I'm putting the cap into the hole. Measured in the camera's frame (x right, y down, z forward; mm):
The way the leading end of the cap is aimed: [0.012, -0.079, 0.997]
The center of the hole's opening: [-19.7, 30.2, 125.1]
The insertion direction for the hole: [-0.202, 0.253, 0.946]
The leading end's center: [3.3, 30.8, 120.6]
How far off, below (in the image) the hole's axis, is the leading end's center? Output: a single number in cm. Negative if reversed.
+0.2
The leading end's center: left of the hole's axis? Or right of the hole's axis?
right
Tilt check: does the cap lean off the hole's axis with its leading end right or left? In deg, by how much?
right, 12°
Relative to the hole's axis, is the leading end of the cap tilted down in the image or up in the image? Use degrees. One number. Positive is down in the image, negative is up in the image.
-19
